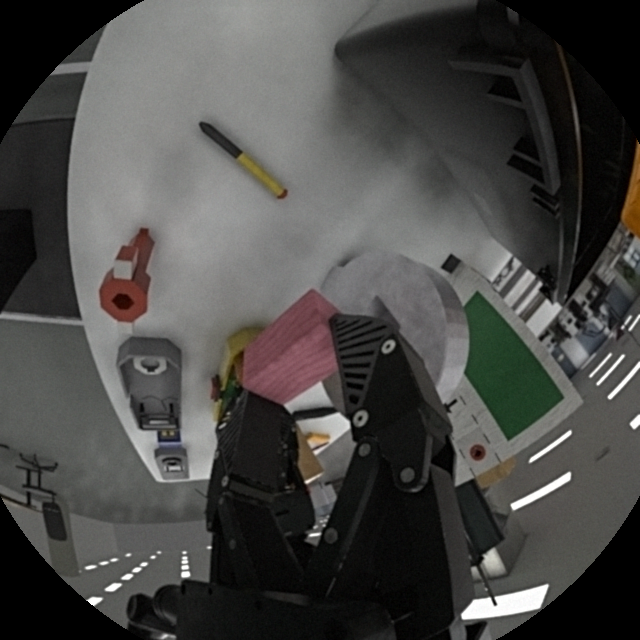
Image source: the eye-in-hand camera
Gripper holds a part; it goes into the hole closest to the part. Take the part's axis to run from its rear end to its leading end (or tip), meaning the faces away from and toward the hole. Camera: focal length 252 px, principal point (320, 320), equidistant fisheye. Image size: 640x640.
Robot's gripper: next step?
Swing the part's rear end 26° down in the image and 8° away from the camera, pivoting on its leading end. Move the part 16.0 mm up in the image and 6.2 mm away from the camera. Then slide it straight in.

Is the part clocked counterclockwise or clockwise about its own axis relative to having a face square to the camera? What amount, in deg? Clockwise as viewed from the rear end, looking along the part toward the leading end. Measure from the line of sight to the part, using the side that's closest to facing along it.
clockwise, 34°
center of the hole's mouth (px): (364, 340)
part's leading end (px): (315, 362)
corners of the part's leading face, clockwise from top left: (280, 368), (347, 316), (362, 354), (283, 406)
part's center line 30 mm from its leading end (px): (280, 341)
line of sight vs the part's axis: 51°
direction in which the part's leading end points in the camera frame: [0.66, 0.51, 0.56]
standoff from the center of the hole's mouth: 50.4 mm
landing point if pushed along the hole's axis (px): (370, 360)
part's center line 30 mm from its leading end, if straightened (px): (272, 363)
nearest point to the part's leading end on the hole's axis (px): (310, 338)
